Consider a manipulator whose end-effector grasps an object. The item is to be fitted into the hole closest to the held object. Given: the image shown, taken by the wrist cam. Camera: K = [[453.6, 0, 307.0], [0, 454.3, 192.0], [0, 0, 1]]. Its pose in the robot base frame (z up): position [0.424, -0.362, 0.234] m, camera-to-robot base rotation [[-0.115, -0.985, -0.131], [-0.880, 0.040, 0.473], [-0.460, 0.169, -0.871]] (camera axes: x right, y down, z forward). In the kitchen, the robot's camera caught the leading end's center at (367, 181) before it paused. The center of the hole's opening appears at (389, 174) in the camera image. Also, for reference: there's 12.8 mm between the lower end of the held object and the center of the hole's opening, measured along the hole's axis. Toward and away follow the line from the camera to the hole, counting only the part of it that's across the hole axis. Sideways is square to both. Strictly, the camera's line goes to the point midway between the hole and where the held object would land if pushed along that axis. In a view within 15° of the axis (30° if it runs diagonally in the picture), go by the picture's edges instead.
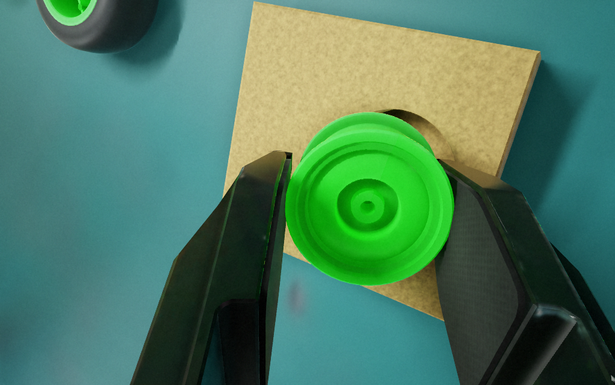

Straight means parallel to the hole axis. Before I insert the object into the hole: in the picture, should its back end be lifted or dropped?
Lifted
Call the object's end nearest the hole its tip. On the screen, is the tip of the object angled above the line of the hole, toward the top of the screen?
Yes
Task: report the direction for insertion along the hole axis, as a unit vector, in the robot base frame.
[0.00, 0.00, -1.00]
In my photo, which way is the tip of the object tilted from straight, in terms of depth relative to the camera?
Away from the camera
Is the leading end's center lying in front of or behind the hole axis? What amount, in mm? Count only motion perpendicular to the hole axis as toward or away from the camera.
behind, 1.4 mm
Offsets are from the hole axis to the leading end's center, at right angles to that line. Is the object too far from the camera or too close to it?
Too far from the camera, by 1.4 mm.
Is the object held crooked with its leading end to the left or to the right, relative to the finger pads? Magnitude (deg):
right, 5°
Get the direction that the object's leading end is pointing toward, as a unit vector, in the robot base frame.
[0.19, 0.33, -0.93]
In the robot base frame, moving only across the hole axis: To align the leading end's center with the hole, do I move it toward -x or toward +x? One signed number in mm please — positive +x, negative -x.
-0.2
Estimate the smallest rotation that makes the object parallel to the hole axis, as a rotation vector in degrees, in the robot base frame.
[-19, 11, 0]
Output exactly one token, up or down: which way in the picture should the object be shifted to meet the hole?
down
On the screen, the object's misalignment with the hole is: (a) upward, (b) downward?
(a) upward
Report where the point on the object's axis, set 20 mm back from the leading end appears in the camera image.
(367, 212)
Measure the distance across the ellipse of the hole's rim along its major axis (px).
130 px
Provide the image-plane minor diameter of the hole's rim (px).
125 px
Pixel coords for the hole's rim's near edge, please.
(450, 148)
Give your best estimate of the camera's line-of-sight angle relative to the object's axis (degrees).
18°
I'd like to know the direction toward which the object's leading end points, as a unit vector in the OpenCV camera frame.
[0.12, -0.33, 0.94]
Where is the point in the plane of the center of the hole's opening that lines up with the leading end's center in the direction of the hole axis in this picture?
(383, 174)
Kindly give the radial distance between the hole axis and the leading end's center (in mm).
1.6 mm
